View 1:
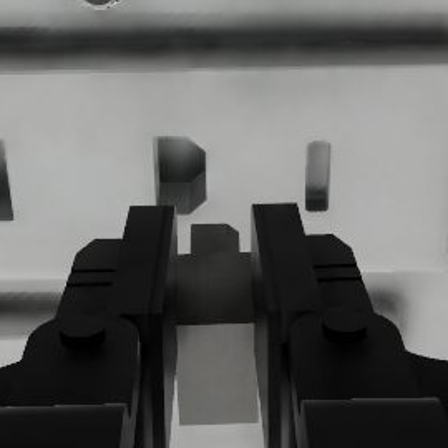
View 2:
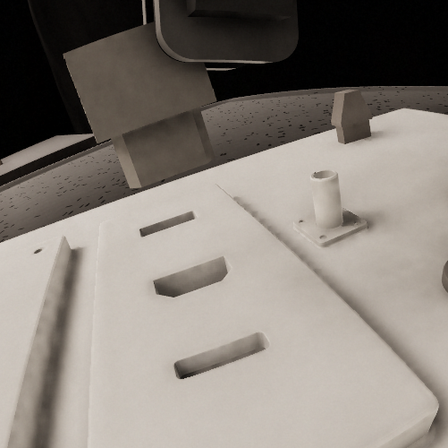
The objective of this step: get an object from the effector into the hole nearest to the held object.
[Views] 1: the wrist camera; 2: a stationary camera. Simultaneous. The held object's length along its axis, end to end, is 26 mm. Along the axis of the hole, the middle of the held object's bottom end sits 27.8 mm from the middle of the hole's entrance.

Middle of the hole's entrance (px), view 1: [180, 176]
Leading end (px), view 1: [216, 261]
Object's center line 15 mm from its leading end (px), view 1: [216, 324]
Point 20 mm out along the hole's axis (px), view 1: [176, 241]
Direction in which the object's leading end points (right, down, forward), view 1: [-0.03, -0.49, 0.87]
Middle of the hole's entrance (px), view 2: [192, 277]
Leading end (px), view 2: [171, 170]
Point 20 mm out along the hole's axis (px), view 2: [168, 200]
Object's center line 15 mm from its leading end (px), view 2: [144, 93]
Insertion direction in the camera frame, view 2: [0.31, 0.88, 0.36]
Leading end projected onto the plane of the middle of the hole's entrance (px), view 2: [207, 291]
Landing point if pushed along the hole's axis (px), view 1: [216, 168]

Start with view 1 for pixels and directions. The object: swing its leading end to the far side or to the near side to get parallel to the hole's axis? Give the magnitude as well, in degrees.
Far side, 1°

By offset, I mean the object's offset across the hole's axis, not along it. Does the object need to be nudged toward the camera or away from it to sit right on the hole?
Away from it

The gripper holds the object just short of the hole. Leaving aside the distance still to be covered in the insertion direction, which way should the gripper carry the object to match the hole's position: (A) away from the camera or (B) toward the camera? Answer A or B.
A
